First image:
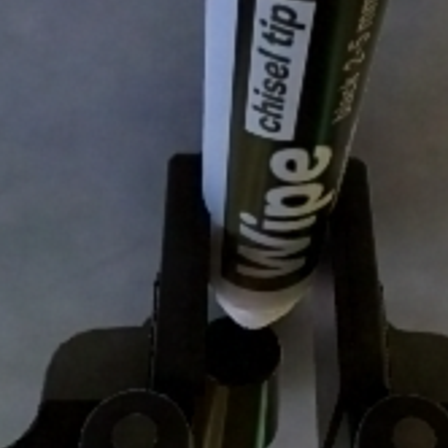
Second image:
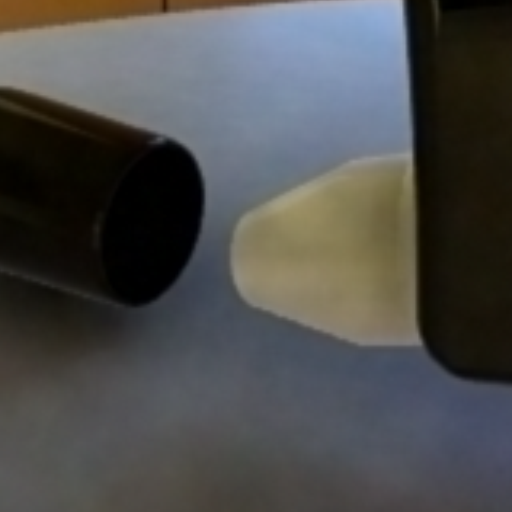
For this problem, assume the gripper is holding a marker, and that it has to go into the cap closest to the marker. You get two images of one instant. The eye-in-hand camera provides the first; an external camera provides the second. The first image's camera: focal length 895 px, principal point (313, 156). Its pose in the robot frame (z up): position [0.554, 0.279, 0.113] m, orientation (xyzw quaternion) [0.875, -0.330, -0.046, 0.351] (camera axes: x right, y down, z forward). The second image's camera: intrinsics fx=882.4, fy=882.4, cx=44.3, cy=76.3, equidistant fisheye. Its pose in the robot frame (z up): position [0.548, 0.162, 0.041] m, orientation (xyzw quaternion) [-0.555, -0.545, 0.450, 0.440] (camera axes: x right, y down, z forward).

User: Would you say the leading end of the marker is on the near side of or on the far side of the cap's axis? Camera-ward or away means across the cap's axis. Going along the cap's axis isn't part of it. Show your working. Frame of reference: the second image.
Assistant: The second image: leading end at (257, 257), cap at (154, 225)
The first image: leading end at (253, 307), cap at (237, 348)
Let g be the gap along the axis, d the offset away from the second image's camera, and s the offset downward in the second image
s ≈ 0.1 mm
In the second image it looks 9.0 mm out along the axis: 0.82 g + 0.57 d = 9.0
In the first image it looks 1.8 mm across the axis (right is positive): -0.96 d + 0.29 s = 1.8
Solving: g = 12.3 mm, d = -1.8 mm
Final answer: near side

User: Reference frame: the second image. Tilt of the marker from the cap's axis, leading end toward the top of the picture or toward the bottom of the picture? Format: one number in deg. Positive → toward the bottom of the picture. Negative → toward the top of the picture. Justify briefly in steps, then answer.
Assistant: Leading end at (257, 257)
10 mm back along its center line: (365, 251)
If it were straight, that would be at (363, 289)
The difference has a component of 36.0 px toward the top of the picture
At about 12.92 px/mm, that's 36.0 / 12.92 = 2.8 mm
Its tail end leans asin(2.8 / 10) = 16° that way, so its leading end points toward the bottom of the picture
Final answer: 16
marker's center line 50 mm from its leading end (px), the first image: (276, 148)
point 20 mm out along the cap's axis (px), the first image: (246, 274)
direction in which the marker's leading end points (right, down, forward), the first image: [-0.11, 0.55, 0.83]
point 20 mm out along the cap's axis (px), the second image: (346, 282)
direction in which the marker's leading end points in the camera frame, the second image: [-0.70, 0.16, 0.69]
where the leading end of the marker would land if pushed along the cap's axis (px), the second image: (143, 223)
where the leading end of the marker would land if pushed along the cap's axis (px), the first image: (247, 351)

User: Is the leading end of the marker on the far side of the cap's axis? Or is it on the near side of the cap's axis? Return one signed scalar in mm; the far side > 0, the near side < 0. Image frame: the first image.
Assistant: -0.4

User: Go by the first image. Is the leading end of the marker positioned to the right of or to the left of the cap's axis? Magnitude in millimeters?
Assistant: right, 1.8 mm

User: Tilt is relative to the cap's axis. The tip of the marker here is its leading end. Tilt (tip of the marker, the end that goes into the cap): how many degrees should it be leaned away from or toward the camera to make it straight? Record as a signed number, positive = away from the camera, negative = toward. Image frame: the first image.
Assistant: -17°
